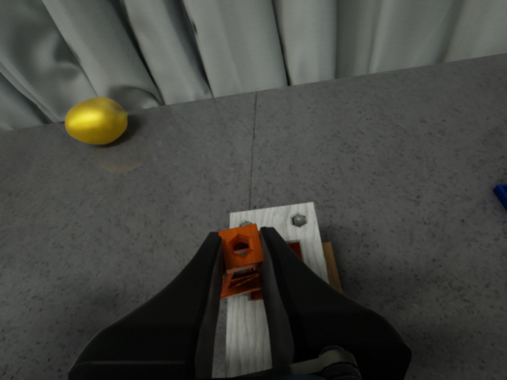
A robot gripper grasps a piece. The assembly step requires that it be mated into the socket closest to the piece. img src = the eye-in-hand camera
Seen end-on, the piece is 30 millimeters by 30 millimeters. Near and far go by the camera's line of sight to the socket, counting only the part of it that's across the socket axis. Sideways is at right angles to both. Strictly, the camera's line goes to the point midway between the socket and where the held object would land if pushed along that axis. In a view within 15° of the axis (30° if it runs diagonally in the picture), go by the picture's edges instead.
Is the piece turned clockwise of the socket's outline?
No.
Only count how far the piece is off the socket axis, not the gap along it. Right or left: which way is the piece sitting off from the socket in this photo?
left
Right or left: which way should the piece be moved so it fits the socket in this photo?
right
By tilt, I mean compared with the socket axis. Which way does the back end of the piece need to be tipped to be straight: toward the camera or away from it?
The back end needs to be tipped away from the camera.
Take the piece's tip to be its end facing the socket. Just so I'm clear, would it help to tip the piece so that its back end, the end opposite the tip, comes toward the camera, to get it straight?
No
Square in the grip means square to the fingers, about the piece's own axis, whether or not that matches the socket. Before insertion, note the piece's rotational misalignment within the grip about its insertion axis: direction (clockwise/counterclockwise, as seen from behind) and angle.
Counterclockwise, 11°
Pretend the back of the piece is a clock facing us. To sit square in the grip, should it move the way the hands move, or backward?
It should move the way the hands move, 11°.
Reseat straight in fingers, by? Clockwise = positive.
+11°
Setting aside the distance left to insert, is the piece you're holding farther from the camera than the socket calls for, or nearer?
Farther
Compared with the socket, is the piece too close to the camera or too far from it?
Too far
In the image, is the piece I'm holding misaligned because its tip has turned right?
No
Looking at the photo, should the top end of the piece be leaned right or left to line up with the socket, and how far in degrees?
Left, 8°
